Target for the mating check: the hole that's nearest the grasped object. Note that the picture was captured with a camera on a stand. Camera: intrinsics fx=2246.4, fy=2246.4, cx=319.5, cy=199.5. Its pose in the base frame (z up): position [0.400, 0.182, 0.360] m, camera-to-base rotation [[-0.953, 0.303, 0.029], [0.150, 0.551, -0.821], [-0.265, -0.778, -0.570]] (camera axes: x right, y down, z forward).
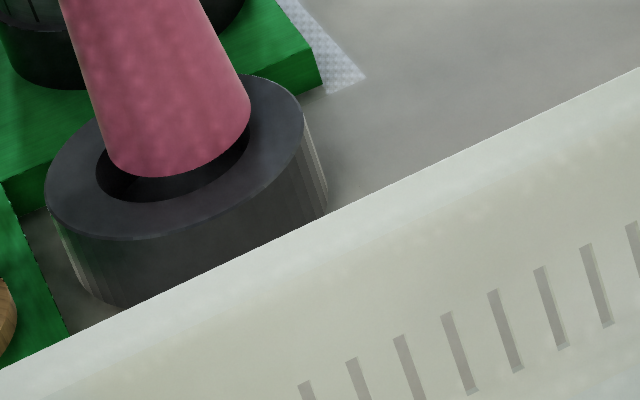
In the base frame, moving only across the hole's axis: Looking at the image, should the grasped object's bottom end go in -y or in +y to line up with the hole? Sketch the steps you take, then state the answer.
Move right ≈ -4.1 mm, along [-1.00, -0.10, 0.00]
Move away from the camera ≈ -1.8 mm, along [0.10, -1.00, 0.00]
y: -4.1 × -0.1 + -1.8 × -1.0 = 2.2 mm
Answer: +y
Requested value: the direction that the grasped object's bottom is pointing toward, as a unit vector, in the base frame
[-0.02, -0.09, -1.00]
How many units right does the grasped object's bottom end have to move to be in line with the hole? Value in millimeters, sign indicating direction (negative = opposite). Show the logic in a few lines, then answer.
Bottom at (178, 125), hole at (172, 151)
Gap along the axis ≈ 6.1 mm
Pushed straight in, it lands at (185, 143)
Its miss has a component of 14.8 px right
Scale that way ≈ 3.6 px/mm
Offset = 14.8 / 3.6 = 4.1 mm
Answer: -4.1
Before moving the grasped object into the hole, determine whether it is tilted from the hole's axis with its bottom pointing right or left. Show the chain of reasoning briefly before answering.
Bottom at (178, 125)
30 mm back along its center line: (143, 42)
If it were straight, that would be at (145, 37)
The difference has a component of 3.1 px left
At about 3.73 px/mm, that's 3.1 / 3.73 = 0.8 mm
Its top leans asin(0.8 / 30) = 2° that way, so its bottom points right
Answer: right
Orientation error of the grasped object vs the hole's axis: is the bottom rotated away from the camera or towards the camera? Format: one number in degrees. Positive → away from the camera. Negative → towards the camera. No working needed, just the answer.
+5
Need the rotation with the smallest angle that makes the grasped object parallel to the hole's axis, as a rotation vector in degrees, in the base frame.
[5, -1, 0]
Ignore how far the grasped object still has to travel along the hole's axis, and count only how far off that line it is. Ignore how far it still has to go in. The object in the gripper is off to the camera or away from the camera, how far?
Away from the camera, 1.8 mm.
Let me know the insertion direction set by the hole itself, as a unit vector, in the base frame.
[0.00, 0.00, -1.00]
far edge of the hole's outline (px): (157, 112)
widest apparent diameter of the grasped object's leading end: 152 px
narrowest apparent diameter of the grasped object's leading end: 90 px
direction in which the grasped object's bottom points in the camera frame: [0.27, 0.72, 0.64]
